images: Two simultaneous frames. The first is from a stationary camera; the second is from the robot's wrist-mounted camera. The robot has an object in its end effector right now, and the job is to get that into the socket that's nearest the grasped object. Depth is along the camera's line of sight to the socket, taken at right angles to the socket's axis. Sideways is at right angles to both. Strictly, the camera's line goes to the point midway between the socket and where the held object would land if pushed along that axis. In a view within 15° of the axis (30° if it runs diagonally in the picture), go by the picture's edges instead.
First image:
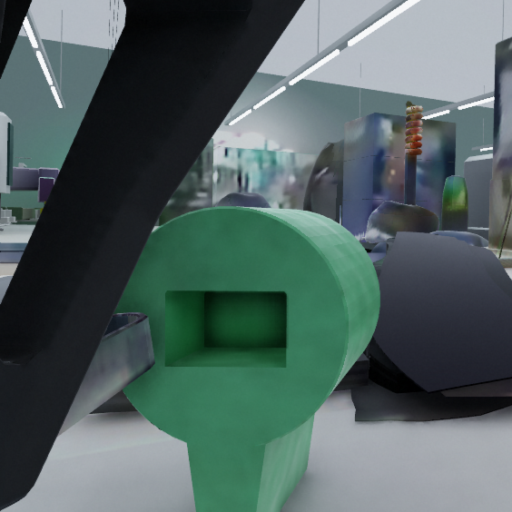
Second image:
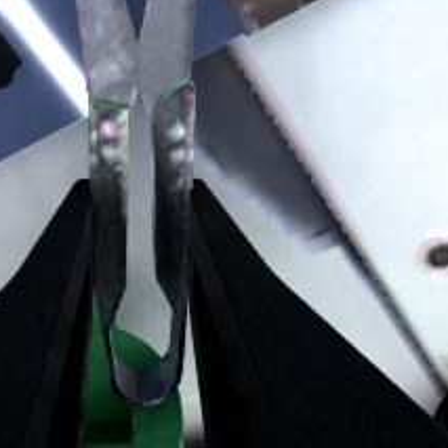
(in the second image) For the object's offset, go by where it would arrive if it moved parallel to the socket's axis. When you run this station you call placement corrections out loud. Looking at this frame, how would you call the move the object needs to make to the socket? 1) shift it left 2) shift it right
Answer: 1

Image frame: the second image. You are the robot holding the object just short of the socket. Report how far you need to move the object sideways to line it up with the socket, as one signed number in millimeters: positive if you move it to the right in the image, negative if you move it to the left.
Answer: -13.7 mm

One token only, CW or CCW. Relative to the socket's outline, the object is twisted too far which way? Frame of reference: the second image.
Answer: CCW

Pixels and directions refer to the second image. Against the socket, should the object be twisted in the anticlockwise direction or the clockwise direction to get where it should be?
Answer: clockwise

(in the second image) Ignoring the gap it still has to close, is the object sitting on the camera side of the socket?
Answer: Yes

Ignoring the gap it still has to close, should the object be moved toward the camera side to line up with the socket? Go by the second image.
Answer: No

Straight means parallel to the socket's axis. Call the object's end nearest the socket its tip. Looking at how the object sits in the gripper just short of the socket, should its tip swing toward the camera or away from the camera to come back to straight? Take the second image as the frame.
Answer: Its tip should swing 4.3° away from the camera.

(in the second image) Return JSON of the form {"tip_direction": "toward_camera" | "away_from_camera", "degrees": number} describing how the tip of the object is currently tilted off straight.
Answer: {"tip_direction": "toward_camera", "degrees": 4.3}

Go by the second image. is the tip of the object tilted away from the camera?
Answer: no
